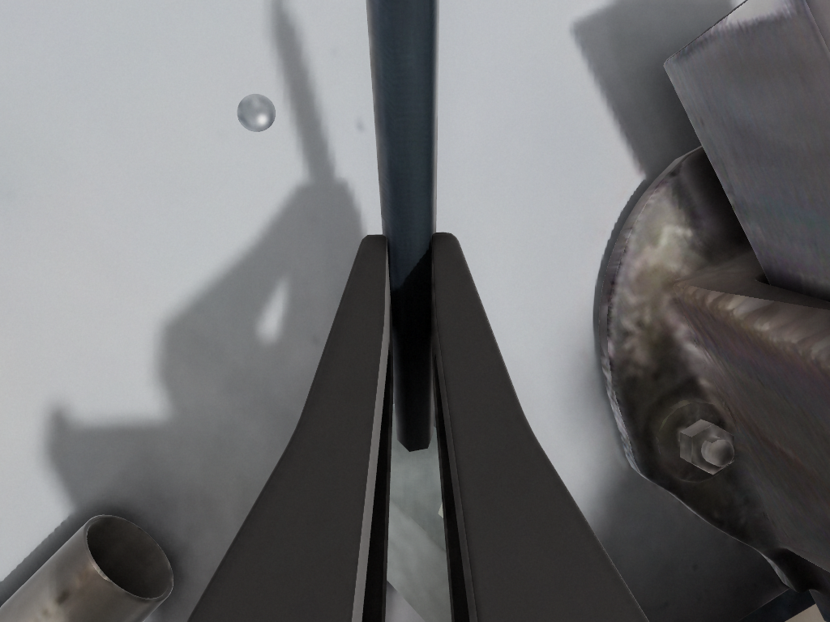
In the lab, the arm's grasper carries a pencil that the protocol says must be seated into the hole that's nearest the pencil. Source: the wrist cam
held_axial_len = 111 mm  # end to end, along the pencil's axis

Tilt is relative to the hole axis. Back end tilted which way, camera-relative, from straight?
Toward the camera.

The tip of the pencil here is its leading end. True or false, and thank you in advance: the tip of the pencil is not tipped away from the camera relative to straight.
False

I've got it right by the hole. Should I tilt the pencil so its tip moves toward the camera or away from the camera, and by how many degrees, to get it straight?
Tip toward the camera, 13.0°

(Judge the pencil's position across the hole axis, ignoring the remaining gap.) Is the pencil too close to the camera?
No.

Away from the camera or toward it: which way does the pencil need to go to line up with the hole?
toward

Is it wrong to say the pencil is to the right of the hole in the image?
Yes

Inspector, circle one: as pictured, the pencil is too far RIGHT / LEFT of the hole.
Left

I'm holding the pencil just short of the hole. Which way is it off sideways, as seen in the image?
Left.
